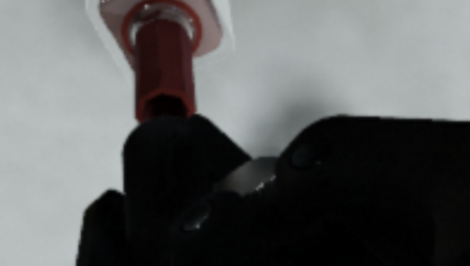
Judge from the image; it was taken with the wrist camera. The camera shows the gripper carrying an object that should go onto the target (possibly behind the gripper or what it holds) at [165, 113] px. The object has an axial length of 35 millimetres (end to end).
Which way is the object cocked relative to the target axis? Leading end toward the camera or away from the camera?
away

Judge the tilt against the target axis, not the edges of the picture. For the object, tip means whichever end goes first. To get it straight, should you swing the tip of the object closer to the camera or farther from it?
closer

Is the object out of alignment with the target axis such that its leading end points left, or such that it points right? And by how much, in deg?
left, 2°

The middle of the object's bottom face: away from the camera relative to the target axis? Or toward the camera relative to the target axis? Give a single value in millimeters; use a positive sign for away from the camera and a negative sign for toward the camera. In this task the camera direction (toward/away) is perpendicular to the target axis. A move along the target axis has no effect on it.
-2.7

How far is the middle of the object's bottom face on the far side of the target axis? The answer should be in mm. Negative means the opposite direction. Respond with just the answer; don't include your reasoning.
-2.7

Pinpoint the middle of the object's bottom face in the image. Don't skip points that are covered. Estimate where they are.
[166, 154]

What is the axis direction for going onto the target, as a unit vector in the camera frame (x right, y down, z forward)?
[-0.10, -0.64, 0.76]

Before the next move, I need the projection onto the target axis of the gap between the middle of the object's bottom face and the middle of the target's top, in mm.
17.6 mm

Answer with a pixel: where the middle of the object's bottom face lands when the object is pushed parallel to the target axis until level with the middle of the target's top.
[163, 102]
